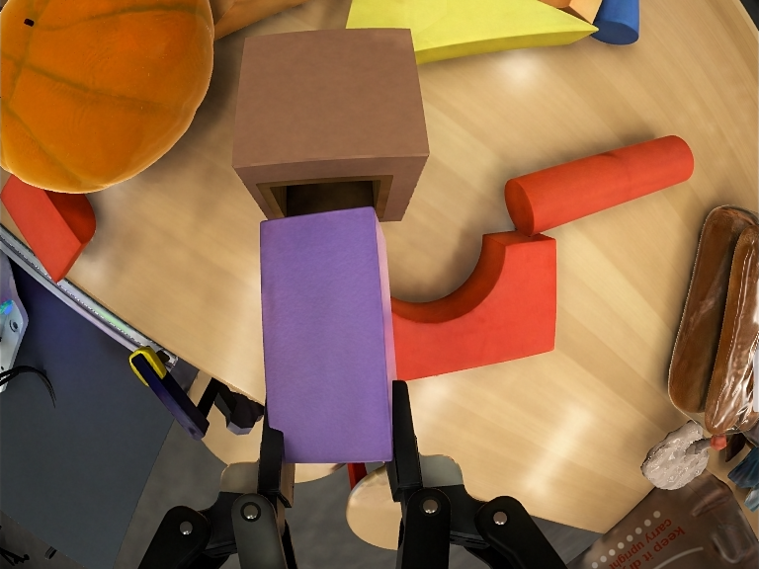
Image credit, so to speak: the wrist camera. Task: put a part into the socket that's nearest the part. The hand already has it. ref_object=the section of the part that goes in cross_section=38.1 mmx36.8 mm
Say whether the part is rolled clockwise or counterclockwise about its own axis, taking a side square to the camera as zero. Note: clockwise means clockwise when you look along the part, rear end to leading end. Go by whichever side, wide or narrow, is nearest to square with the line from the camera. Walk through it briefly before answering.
Across its leading end, its midline runs from (279, 235) to (380, 223)
Square to the camera, that would run from (276, 232) to (380, 226)
So it's rolled about 12° counterclockwise
Answer: Counterclockwise
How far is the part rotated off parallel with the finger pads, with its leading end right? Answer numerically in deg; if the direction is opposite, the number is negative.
-2
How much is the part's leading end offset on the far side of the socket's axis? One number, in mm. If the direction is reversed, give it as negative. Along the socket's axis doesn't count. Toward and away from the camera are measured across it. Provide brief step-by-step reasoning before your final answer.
Leading end at (328, 229), socket at (328, 202)
Gap along the axis ≈ 12.6 mm
Pushed straight in, it lands at (327, 196)
Its miss has a component of 6.8 px towards the camera
Scale that way ≈ 0.96 px/mm
Offset = 6.8 / 0.96 = 7.1 mm
Answer: -7.1
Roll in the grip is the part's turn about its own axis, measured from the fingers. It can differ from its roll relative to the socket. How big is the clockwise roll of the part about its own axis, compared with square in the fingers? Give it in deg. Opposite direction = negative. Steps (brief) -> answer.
Across its leading end, its midline runs from (279, 235) to (380, 223)
Square in the fingers, that would run from (276, 233) to (380, 226)
So it's rolled about 11° counterclockwise
Answer: -11
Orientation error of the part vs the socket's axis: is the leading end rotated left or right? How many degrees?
0°
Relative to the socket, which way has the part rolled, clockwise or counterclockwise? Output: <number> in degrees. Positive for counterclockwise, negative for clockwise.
10
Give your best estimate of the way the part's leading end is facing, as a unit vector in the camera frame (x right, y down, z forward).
[-0.08, -0.99, 0.15]
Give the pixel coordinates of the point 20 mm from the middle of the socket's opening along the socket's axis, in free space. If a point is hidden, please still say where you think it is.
(330, 254)
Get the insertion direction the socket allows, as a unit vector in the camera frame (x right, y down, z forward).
[-0.07, -0.99, 0.14]
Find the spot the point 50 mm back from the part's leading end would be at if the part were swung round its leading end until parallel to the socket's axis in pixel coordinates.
(337, 374)
